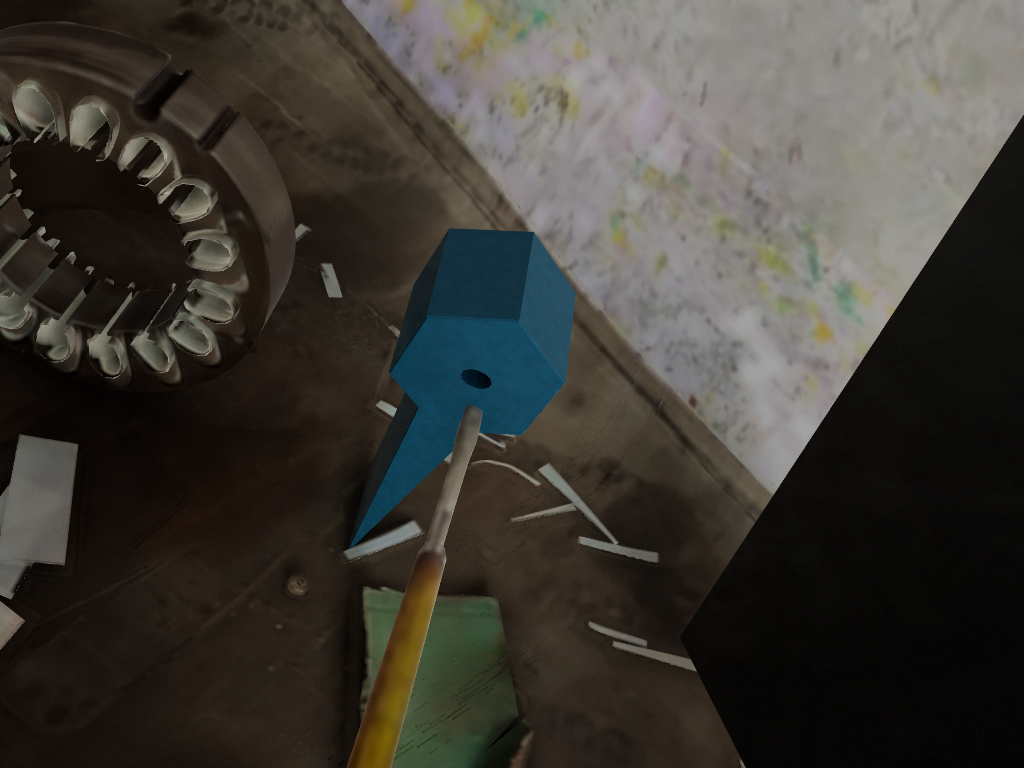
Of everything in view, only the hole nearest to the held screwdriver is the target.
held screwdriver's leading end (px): (475, 407)
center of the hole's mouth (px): (476, 379)
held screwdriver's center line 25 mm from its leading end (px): (454, 476)
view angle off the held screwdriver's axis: 36 degrees
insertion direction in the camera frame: [0.11, -0.68, 0.73]
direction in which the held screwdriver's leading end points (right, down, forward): [0.14, -0.55, 0.82]
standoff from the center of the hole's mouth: 14.0 mm
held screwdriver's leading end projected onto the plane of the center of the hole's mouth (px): (483, 365)
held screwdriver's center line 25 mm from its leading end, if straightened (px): (459, 490)
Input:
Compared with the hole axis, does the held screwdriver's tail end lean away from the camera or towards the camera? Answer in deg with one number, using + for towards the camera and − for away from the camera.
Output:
9
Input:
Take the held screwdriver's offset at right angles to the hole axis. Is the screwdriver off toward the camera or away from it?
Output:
toward
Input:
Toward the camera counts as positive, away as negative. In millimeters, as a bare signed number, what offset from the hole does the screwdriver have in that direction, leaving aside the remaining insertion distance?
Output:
4.6
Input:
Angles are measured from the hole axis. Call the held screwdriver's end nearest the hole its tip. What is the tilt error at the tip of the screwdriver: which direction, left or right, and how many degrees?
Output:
Right, 3°
